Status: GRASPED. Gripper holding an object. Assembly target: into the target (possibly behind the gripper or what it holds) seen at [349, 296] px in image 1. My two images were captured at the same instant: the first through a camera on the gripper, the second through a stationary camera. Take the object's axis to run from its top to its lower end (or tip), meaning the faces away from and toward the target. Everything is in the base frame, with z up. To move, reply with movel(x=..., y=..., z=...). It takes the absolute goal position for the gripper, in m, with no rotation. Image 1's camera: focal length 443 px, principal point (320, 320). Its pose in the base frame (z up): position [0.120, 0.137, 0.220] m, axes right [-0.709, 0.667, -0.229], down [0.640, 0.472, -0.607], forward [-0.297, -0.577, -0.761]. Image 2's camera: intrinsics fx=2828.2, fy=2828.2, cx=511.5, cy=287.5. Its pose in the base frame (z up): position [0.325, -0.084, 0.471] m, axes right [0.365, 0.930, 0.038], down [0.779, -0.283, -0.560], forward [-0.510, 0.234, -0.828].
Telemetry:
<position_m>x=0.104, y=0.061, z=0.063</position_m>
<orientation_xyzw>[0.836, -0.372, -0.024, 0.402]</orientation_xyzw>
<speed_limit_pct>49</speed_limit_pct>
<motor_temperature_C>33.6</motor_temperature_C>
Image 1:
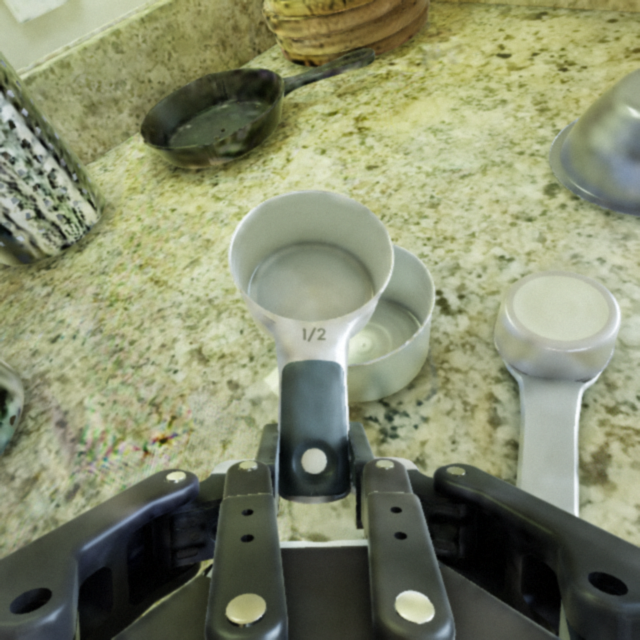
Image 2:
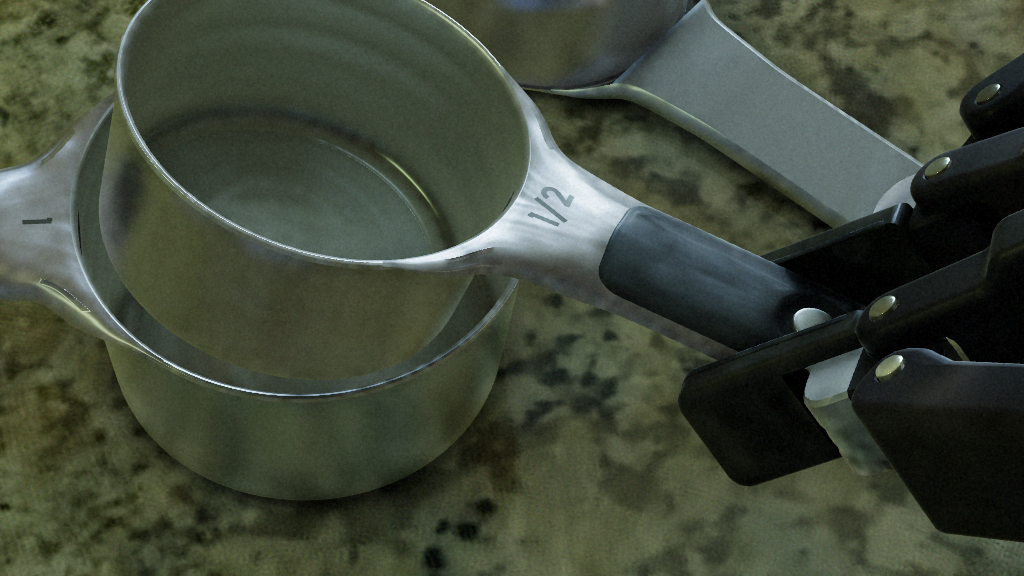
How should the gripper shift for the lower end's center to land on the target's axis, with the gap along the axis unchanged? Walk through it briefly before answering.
Now at x=0.104, y=0.061, z=0.063
Move by x=-0.016, y=0.009, z=0.000
x: 0.104 - 0.016 = 0.088
y: 0.061 + 0.009 = 0.070
z: 0.063 + 0.000 = 0.063
=> movel(x=0.088, y=0.070, z=0.063)
